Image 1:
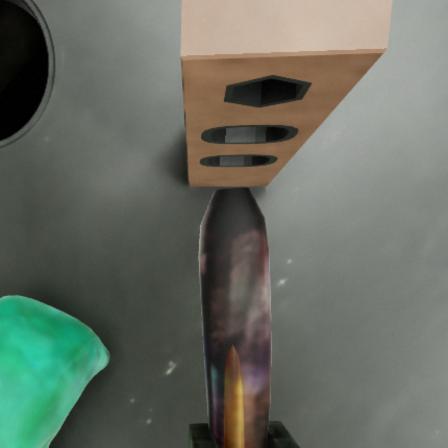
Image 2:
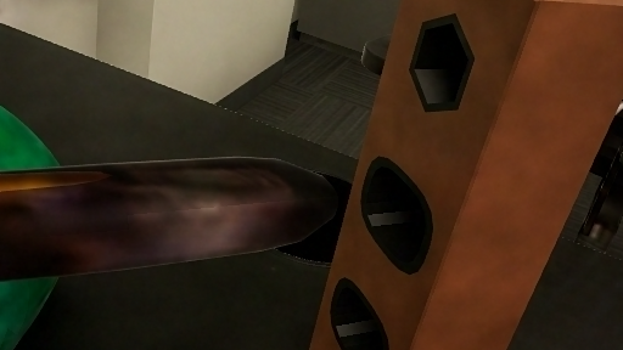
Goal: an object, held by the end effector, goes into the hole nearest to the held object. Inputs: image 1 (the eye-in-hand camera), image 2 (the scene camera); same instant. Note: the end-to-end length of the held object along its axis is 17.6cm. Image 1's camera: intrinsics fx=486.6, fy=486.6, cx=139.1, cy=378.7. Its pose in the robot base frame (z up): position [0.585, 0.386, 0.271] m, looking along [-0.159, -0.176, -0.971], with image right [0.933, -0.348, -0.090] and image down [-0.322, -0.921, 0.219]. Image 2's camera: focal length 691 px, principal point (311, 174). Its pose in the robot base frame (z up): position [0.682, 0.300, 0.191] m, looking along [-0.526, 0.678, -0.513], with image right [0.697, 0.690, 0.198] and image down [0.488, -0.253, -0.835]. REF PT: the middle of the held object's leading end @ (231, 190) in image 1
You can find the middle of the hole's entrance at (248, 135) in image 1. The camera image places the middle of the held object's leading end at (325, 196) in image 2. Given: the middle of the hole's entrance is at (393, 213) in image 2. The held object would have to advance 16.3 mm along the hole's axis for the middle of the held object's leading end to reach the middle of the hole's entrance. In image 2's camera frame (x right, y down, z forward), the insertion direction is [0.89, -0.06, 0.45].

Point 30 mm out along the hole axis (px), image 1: (243, 236)
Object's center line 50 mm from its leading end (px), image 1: (232, 351)
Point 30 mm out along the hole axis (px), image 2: (273, 226)
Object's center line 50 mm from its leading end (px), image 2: (94, 211)
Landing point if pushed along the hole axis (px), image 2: (387, 191)
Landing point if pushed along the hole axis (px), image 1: (234, 132)
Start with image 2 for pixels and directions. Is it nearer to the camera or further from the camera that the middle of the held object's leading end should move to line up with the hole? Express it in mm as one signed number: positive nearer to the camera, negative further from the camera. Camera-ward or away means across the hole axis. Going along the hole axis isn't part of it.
+1.6
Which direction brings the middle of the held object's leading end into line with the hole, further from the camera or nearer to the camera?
Nearer
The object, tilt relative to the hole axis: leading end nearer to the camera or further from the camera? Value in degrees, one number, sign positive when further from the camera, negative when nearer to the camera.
+4
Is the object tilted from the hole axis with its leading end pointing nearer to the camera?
No
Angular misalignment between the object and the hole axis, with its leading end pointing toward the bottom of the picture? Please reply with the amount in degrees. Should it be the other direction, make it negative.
+1
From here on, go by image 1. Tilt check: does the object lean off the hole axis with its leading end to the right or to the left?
Left
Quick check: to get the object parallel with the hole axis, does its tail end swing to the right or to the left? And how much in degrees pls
Left, 3 degrees
